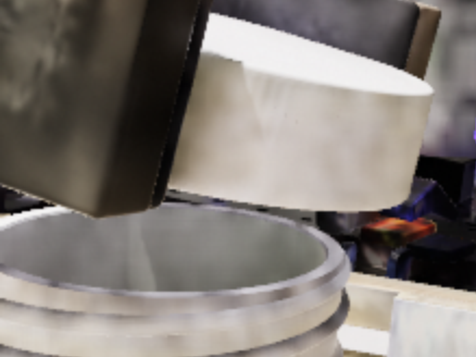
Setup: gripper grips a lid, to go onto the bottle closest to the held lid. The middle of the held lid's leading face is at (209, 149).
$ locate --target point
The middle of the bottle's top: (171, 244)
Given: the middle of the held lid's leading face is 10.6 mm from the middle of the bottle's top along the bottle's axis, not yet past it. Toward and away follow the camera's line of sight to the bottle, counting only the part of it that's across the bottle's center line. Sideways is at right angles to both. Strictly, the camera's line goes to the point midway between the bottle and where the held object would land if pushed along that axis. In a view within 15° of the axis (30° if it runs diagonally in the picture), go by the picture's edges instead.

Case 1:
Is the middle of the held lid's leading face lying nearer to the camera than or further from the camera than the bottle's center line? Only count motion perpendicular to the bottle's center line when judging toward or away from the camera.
nearer

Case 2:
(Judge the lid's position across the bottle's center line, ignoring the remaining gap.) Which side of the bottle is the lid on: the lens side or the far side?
the lens side

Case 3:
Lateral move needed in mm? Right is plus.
-2.7 mm

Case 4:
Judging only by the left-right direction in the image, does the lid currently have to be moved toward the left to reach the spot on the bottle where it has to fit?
Yes

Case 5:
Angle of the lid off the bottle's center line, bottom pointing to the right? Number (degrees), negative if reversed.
-8

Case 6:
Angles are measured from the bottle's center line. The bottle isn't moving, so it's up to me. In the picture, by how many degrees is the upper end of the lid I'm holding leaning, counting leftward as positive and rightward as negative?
-8°
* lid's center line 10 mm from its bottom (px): (234, 53)
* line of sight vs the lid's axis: 79°
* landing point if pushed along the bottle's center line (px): (200, 251)
